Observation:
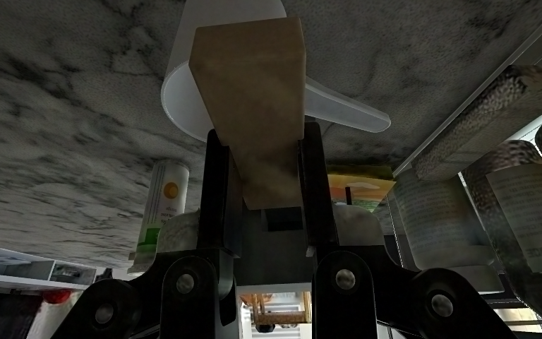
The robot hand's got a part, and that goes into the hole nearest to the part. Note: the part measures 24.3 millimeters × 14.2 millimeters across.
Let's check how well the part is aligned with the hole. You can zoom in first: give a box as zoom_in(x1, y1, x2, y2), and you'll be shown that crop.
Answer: zoom_in(50, 10, 370, 330)
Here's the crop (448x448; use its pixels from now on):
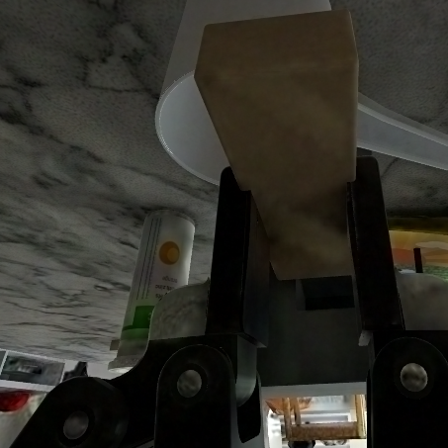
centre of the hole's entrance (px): (334, 285)
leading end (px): (314, 258)
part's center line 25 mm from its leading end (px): (306, 217)
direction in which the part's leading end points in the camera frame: [0.09, 0.53, 0.84]
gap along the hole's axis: 0.007 m
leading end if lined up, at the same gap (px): (333, 278)
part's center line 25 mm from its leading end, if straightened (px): (307, 221)
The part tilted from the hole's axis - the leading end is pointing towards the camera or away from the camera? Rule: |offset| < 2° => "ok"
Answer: towards
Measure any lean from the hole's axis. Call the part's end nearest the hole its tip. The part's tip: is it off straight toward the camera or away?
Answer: Toward, by 3.4°.
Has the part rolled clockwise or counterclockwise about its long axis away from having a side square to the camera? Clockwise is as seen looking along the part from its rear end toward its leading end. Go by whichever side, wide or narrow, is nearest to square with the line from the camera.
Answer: clockwise
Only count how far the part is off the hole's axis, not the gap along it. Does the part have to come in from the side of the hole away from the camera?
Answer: Yes
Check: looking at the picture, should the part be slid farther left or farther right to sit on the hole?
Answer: Farther right
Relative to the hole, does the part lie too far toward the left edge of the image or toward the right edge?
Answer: It lies too far toward the left edge.
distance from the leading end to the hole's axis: 0.009 m
